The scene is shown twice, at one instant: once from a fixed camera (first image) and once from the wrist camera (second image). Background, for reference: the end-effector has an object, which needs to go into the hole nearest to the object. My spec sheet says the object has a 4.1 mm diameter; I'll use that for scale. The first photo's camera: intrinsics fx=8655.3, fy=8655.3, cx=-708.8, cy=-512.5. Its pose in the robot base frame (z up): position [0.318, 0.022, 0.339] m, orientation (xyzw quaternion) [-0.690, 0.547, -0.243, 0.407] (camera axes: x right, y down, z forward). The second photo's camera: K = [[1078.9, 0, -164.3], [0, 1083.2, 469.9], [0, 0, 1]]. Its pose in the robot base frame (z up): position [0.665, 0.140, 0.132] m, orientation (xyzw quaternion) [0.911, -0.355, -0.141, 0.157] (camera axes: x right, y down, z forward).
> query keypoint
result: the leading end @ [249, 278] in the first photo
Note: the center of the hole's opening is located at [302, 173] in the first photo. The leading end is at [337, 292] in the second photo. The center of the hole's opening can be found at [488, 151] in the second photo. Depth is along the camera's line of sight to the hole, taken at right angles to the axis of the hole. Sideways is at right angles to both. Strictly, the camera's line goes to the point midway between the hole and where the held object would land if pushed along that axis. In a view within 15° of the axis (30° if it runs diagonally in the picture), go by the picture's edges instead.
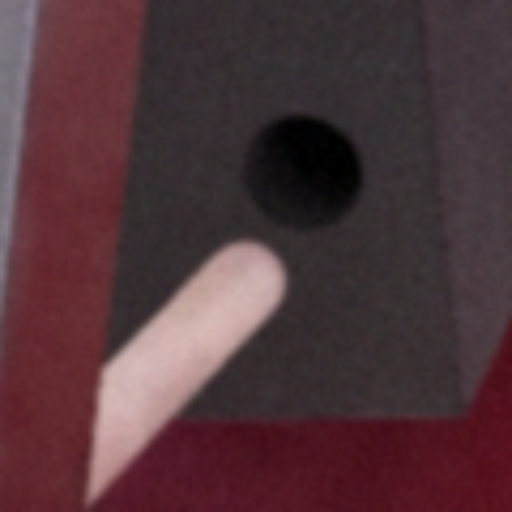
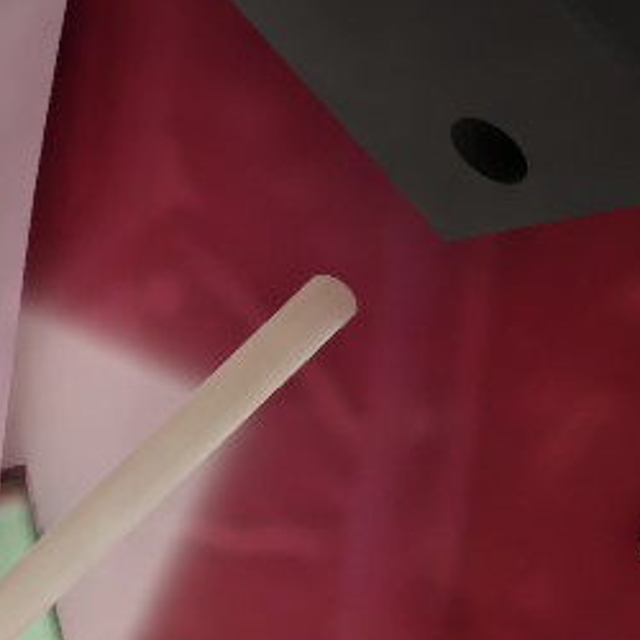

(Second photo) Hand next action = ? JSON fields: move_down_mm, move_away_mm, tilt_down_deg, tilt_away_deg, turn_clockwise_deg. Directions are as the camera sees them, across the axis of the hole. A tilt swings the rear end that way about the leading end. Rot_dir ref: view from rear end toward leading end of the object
{"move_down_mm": 0.0, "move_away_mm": -0.3, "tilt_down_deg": -1, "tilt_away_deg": 7, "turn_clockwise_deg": 0}
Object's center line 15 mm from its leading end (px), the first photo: [181, 348]
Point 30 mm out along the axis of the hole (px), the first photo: [188, 378]
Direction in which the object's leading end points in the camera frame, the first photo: [0.34, -0.16, 0.93]
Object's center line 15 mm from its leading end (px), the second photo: [200, 424]
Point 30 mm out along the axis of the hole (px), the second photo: [194, 425]
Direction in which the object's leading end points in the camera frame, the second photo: [0.73, -0.68, 0.05]
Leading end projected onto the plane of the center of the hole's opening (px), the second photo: [486, 153]
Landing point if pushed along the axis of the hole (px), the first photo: [304, 178]
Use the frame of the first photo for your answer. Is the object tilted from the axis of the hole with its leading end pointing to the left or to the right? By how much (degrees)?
5° right
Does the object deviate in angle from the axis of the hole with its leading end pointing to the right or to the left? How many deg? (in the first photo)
5° right
